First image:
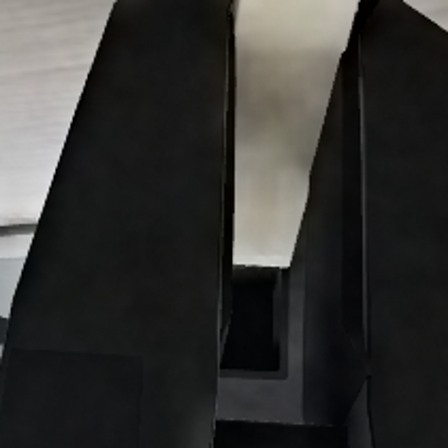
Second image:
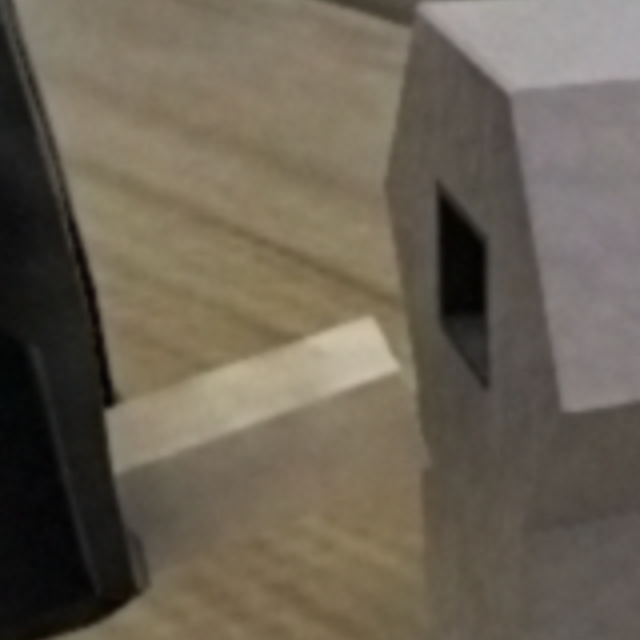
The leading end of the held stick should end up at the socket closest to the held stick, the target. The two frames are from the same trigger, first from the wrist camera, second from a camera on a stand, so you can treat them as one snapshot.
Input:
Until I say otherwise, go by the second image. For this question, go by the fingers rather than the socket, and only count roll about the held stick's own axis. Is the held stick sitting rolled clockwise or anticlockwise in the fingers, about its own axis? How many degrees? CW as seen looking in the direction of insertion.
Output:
0°

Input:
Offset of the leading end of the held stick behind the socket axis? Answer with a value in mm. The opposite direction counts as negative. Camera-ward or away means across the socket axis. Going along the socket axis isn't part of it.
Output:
5.6

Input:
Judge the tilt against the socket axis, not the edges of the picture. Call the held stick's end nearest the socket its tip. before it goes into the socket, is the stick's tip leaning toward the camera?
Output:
yes

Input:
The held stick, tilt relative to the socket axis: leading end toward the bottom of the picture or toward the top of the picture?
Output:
up

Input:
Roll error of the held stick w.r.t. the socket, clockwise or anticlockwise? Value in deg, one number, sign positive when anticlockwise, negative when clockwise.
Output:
-1
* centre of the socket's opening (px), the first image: (230, 316)
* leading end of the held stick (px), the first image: (246, 224)
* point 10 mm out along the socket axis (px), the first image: (233, 301)
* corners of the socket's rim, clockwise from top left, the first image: (182, 262), (281, 266), (280, 371), (177, 367)
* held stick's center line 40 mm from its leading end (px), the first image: (283, 29)
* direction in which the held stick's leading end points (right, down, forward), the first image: [-0.07, 0.64, 0.77]
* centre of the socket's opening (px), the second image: (462, 284)
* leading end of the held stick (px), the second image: (402, 390)
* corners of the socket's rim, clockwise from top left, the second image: (439, 191), (485, 244), (485, 379), (441, 320)
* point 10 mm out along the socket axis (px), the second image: (338, 301)
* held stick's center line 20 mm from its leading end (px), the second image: (160, 479)
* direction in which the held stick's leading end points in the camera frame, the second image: [0.90, -0.34, 0.29]
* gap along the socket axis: 4.8 mm
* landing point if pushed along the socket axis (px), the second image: (458, 381)
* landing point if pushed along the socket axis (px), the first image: (244, 233)

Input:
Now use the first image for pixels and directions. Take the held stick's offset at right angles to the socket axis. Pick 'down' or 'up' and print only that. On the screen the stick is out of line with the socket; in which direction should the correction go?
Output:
down

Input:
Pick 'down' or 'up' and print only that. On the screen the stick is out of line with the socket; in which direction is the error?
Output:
up

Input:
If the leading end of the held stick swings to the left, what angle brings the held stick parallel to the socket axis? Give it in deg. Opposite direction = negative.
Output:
-3

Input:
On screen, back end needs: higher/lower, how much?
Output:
Lower, 14°

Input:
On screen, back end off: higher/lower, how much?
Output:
Higher, 14°
